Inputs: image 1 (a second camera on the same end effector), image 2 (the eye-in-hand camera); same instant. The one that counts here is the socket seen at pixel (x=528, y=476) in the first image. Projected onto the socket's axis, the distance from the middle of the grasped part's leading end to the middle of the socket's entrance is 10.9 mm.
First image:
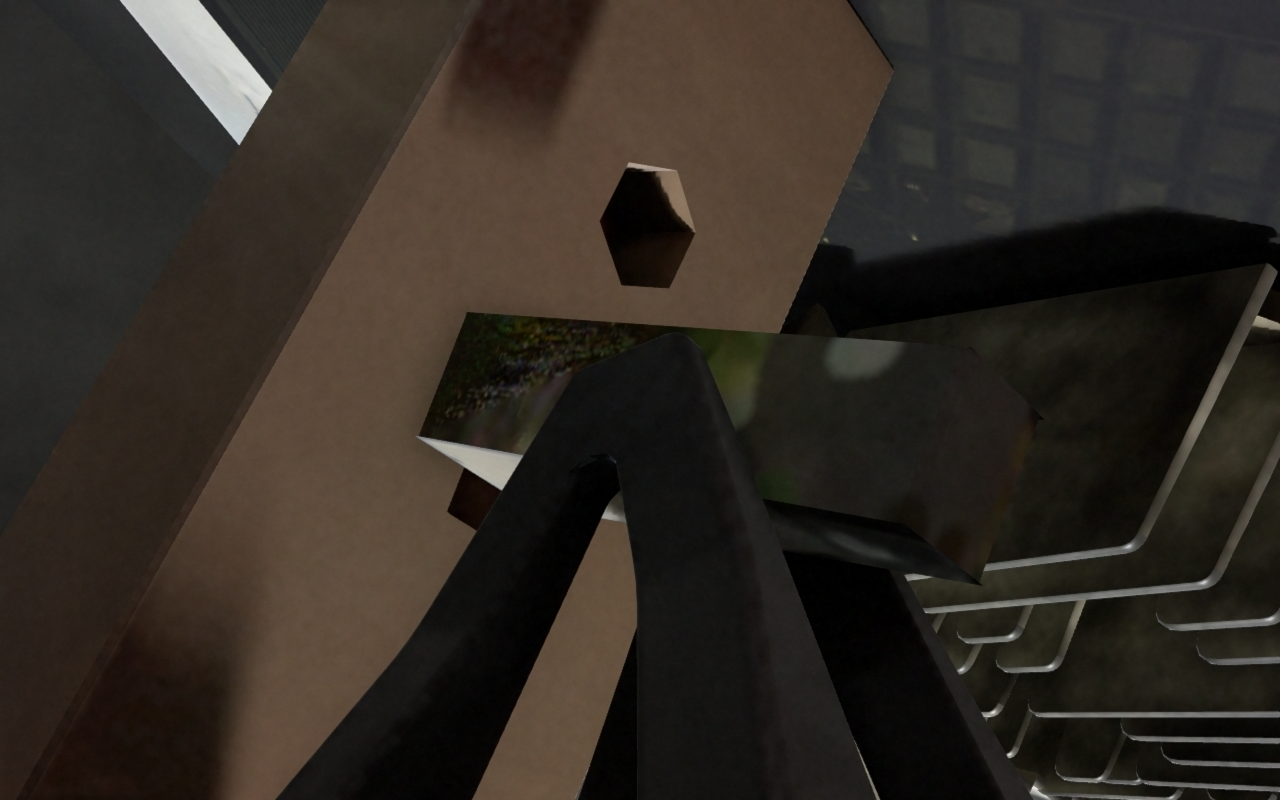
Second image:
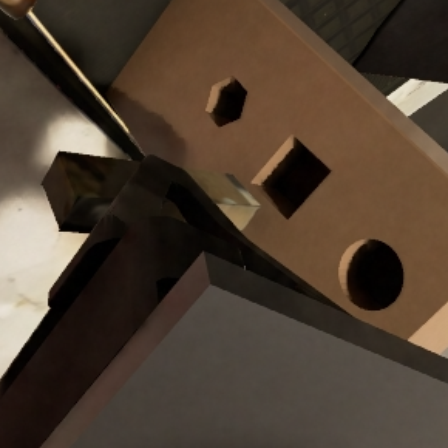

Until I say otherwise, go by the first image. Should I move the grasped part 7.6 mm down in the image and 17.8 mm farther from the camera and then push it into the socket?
No. Tilt the grasped part's rear end 2.1° down in the image and 3.8° farther from the camera, pivoting on its leading end. Then make that move, and push it straight in.
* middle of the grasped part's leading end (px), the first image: (492, 410)
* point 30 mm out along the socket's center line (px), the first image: (685, 512)
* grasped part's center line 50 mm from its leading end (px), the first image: (798, 444)
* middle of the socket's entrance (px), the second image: (289, 177)
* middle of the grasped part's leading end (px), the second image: (232, 210)
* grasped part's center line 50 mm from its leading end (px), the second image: (115, 198)
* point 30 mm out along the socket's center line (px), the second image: (235, 162)
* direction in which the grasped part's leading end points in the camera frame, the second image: [0.70, 0.18, 0.69]
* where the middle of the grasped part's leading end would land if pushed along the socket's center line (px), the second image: (251, 213)
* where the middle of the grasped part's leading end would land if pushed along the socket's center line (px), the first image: (440, 400)

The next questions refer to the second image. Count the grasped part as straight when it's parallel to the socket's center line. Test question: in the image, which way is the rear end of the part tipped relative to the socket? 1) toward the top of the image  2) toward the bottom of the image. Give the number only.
2

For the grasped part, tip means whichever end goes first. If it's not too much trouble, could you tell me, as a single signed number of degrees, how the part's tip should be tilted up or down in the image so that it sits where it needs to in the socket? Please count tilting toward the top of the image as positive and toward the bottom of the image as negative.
-3.1°
